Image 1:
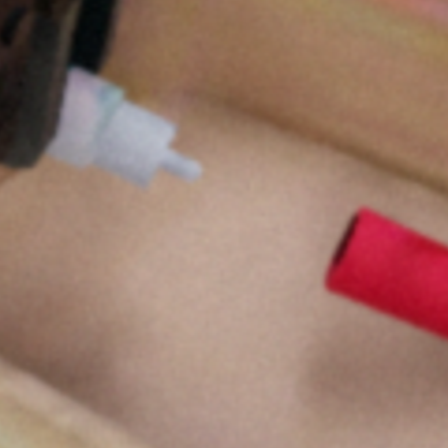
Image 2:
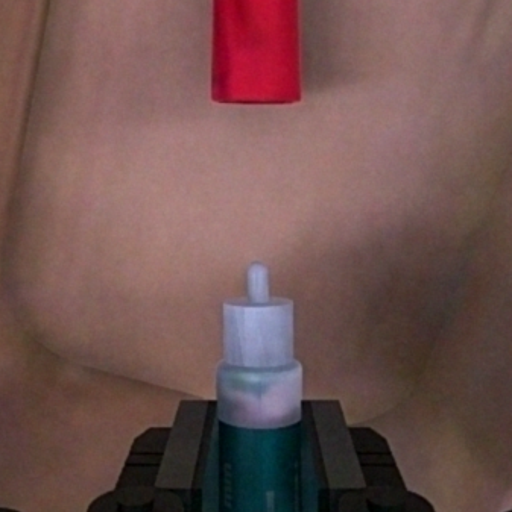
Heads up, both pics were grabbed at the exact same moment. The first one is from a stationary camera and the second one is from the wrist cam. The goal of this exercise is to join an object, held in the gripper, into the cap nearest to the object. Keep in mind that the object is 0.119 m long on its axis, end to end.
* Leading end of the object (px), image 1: (200, 176)
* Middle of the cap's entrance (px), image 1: (342, 247)
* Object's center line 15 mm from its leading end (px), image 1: (121, 138)
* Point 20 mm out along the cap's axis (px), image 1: (241, 200)
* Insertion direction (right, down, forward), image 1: [0.90, 0.43, 0.11]
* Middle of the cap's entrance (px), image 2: (256, 101)
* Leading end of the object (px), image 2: (257, 260)
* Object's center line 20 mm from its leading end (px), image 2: (258, 373)
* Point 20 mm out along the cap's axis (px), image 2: (256, 213)
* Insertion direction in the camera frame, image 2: [0.00, -1.00, -0.03]
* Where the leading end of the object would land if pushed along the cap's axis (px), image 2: (257, 101)
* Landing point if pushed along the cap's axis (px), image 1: (346, 242)
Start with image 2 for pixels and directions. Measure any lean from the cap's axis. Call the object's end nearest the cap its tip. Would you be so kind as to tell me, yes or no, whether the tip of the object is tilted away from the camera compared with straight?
Yes
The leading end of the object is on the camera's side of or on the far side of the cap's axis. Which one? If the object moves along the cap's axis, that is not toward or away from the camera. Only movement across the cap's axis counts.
Camera's side
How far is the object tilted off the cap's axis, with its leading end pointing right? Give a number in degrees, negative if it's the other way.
0
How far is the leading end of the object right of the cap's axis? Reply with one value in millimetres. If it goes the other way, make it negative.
0.1
